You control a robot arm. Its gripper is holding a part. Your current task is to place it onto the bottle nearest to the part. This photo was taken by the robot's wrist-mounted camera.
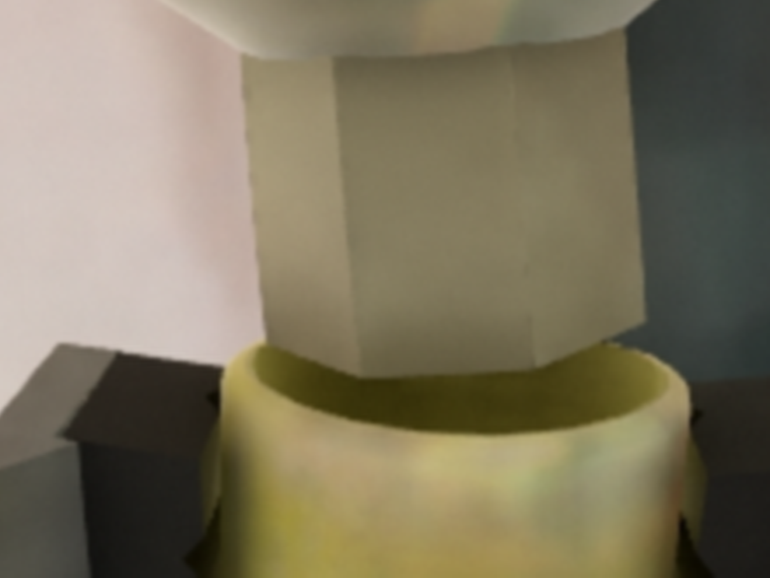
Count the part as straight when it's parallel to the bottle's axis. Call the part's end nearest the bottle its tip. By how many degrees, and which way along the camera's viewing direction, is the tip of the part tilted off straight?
3.5° away from the camera
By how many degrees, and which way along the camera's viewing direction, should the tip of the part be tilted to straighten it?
3.5° toward the camera
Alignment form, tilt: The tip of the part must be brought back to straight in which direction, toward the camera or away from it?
The tip must be brought back 3.5° toward the camera.
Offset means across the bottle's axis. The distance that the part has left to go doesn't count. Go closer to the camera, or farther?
Farther.
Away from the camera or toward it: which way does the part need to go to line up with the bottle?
away
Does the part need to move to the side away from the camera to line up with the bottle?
Yes
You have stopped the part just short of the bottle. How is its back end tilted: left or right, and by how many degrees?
Left, 7.4°
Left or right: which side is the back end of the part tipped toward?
Left
